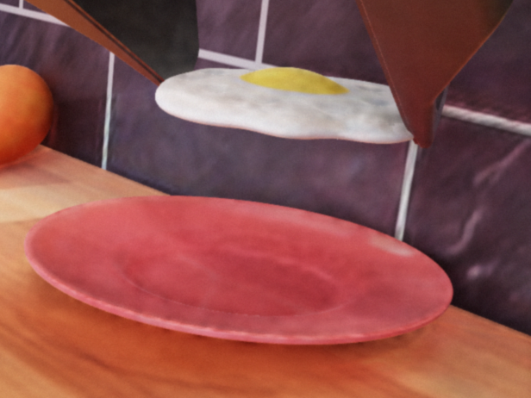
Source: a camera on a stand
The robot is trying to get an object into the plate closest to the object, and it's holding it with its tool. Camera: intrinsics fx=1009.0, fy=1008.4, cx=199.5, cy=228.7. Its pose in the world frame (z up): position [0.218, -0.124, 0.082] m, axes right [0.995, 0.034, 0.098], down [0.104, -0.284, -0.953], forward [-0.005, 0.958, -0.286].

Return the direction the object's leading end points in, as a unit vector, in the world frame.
[0.00, 0.02, -1.00]
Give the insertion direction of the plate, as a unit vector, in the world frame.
[0.00, 0.00, -1.00]
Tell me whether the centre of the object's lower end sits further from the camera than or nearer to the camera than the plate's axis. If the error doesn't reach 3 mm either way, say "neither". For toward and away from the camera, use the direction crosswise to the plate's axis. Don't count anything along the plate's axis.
Nearer
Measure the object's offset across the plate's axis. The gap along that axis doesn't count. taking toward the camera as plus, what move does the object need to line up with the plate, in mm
-4.1 mm
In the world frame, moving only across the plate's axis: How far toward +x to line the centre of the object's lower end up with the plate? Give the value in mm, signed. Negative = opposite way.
-7.1
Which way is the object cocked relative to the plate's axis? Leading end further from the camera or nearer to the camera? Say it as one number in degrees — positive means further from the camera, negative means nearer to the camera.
1
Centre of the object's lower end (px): (291, 115)
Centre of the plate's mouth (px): (241, 255)
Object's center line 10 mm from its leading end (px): (297, 68)
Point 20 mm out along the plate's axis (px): (251, 170)
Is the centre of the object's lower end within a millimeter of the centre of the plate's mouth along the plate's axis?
No
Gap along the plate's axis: 34.1 mm
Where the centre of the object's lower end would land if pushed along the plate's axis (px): (272, 265)
